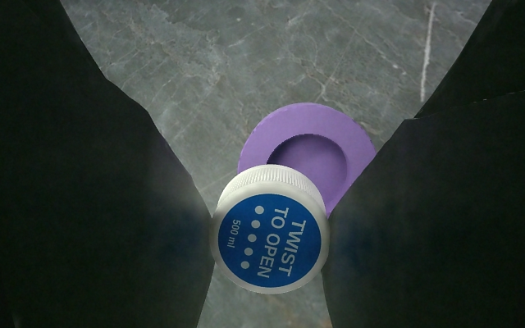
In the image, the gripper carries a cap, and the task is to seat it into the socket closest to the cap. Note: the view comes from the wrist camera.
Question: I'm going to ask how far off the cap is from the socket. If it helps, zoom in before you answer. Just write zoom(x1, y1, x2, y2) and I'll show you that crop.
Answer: zoom(110, 58, 380, 328)
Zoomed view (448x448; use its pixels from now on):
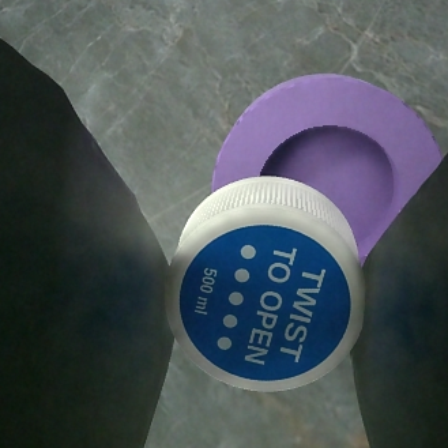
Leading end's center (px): [267, 262]
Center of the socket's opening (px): [328, 197]
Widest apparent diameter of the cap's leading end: 179 px
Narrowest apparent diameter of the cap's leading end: 166 px
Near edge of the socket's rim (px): [322, 125]
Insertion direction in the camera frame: [0.05, -0.22, 0.97]
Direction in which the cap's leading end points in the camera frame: [0.05, -0.25, 0.97]
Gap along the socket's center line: 3.45 cm
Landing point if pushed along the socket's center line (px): [271, 207]
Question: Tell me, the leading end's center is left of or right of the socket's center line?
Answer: Left
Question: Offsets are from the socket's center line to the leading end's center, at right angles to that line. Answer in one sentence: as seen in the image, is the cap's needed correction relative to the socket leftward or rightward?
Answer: Its needed correction is rightward.
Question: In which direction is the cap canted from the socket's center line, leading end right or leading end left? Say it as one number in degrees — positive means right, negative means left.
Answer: 0
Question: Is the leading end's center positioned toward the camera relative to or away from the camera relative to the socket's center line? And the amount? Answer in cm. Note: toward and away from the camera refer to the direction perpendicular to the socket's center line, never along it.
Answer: Away, 0.10 cm
